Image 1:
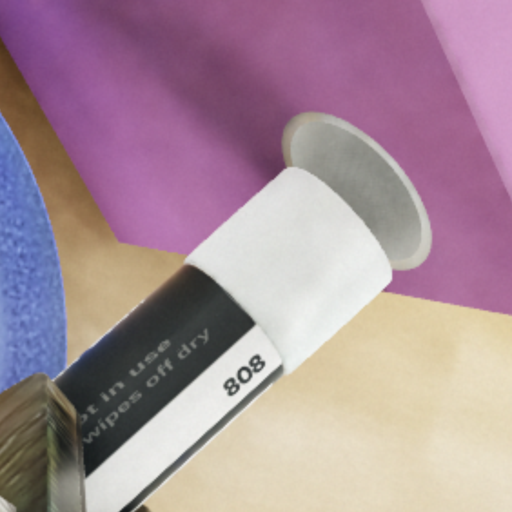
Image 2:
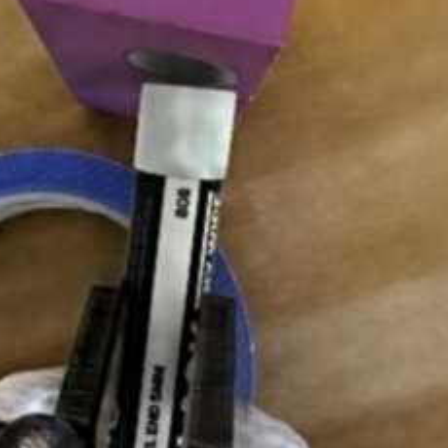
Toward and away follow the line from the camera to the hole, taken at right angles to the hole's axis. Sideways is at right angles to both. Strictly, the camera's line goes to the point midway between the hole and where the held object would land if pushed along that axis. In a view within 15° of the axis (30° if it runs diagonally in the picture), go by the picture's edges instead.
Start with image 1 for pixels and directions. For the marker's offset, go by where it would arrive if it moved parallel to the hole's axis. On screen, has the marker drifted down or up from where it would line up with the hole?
Down
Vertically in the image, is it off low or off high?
Low
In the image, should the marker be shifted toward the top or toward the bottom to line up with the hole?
Toward the top
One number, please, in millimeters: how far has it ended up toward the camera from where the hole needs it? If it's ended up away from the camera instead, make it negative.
-2.9 mm
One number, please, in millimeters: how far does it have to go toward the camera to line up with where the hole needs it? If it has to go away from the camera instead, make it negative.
+2.9 mm
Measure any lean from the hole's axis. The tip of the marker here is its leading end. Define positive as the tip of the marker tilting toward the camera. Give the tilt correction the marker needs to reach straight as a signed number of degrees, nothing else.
-14
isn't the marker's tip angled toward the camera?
yes
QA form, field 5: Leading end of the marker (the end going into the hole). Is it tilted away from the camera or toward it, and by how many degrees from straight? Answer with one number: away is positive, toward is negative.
-14°
